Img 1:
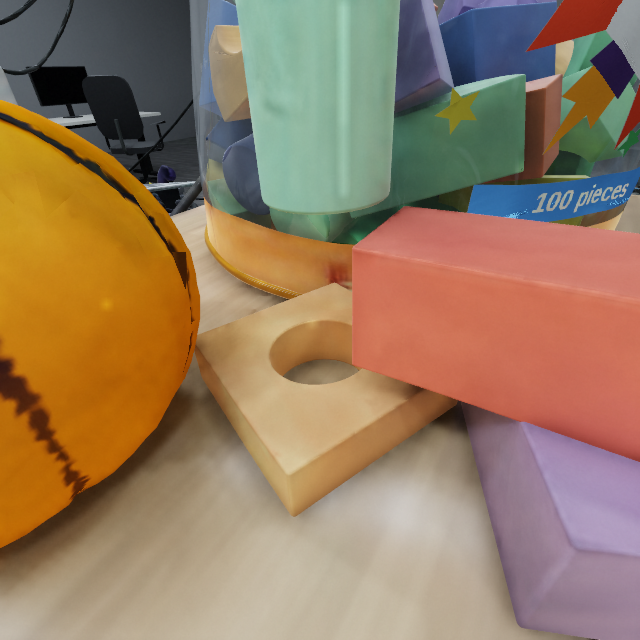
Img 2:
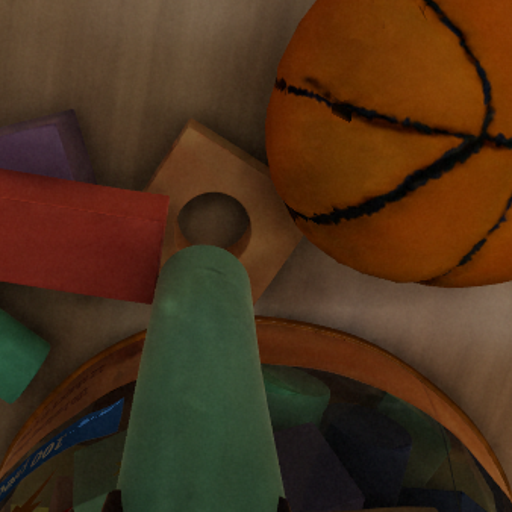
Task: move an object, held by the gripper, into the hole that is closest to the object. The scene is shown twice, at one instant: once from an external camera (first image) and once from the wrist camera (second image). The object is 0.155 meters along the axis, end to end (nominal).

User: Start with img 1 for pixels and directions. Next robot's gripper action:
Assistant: Move the object 3.4 mm to the left and 1.0 mm nearer to the camera. Then guide it straight in.
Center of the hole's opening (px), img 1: [320, 349]
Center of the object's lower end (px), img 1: [325, 195]
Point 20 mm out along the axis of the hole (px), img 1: [318, 303]
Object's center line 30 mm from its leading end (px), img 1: [319, 72]
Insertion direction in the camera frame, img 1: [0.04, 0.83, 0.55]
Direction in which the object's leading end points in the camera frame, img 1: [0.06, 0.83, 0.56]
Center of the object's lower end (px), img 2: [203, 287]
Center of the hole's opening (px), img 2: [212, 230]
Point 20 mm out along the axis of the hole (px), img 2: [211, 246]
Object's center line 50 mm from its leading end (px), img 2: [202, 356]
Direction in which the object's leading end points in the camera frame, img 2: [0.04, -0.22, 0.97]
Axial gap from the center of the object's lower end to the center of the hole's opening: 56.1 mm
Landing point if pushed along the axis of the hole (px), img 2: [206, 234]
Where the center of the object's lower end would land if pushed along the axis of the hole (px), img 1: [329, 347]
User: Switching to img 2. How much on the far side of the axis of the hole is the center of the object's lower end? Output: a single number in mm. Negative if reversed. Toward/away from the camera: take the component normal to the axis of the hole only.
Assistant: 2.3
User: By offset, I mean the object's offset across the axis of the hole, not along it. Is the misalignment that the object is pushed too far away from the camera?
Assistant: Yes
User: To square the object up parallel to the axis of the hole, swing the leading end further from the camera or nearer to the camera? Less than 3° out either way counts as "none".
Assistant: none
